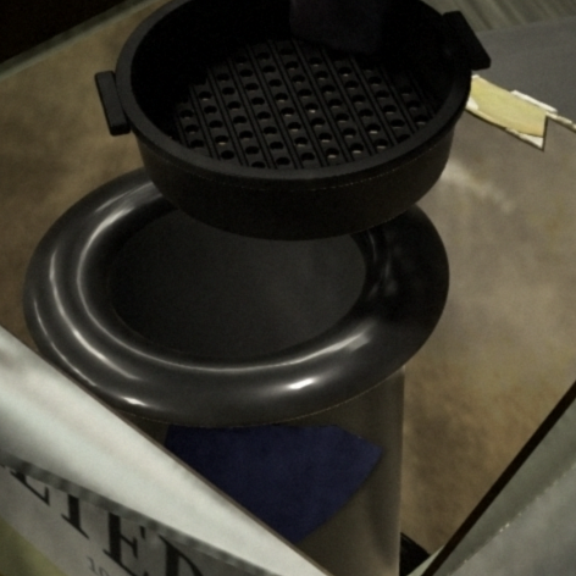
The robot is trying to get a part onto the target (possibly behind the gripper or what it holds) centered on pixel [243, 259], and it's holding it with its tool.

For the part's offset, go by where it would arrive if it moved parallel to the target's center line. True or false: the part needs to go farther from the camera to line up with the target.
False
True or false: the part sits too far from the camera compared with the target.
True
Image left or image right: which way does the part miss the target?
Image right
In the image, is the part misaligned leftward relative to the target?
No
